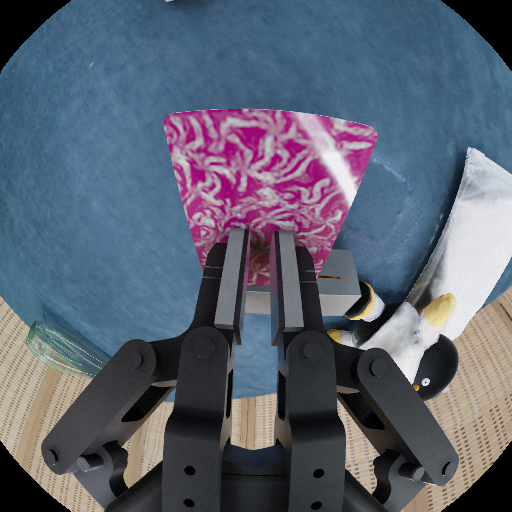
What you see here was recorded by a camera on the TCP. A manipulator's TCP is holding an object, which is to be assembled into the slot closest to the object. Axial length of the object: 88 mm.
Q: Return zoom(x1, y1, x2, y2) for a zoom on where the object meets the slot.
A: zoom(130, 60, 440, 370)
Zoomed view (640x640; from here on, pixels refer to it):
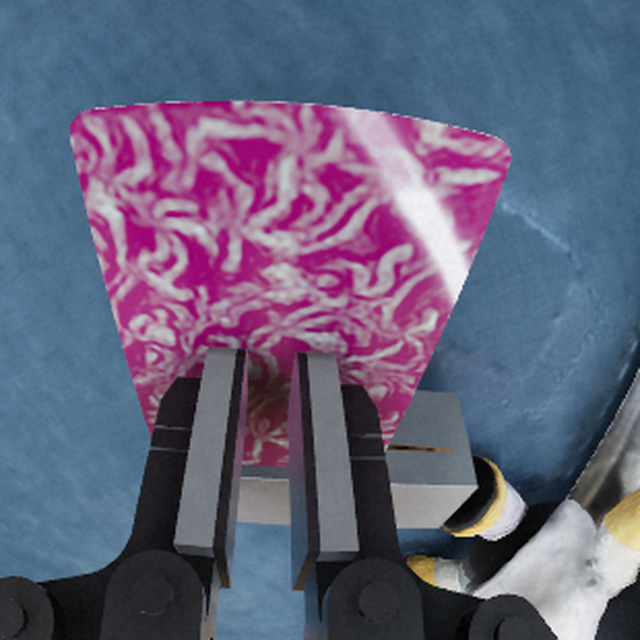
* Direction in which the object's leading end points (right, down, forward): [-0.03, 0.58, 0.81]
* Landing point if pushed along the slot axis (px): [263, 502]
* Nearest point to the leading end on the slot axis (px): [368, 404]
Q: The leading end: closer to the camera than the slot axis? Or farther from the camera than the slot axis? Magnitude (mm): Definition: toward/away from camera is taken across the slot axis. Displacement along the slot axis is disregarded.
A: 27.9 mm closer
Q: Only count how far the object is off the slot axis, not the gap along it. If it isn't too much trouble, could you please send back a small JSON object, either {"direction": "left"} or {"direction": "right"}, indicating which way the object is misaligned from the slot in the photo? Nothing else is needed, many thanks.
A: {"direction": "left"}
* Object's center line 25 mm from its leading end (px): [271, 411]
